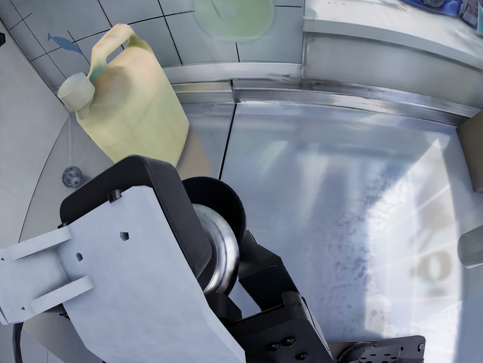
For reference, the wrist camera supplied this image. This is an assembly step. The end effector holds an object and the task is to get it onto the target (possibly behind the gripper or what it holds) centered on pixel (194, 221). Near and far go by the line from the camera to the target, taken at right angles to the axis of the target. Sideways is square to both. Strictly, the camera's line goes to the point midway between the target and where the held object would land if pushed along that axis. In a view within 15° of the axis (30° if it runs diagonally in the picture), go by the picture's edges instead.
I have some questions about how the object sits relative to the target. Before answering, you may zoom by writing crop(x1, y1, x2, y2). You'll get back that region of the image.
crop(40, 73, 330, 363)
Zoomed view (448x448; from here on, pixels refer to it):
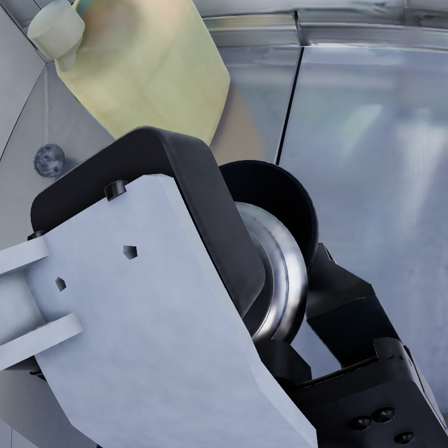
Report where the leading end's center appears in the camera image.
(223, 287)
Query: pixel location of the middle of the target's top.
(238, 229)
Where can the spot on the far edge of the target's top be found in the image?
(182, 195)
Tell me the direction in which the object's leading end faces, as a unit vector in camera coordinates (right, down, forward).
[0.28, 0.37, 0.89]
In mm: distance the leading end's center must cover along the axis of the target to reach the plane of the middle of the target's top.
8.0 mm
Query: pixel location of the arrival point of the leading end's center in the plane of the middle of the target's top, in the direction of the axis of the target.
(230, 290)
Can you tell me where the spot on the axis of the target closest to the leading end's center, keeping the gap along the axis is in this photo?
(231, 223)
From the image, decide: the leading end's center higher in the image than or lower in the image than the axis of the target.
lower
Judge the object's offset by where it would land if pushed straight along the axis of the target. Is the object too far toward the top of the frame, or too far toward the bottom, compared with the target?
Too far toward the bottom
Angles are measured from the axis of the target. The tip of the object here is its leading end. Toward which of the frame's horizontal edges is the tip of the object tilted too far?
Toward the top edge
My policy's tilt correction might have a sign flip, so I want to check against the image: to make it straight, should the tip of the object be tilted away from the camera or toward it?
The tip should be tilted away from the camera.
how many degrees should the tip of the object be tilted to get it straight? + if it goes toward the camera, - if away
-5.6°
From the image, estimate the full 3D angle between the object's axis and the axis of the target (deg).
8.8
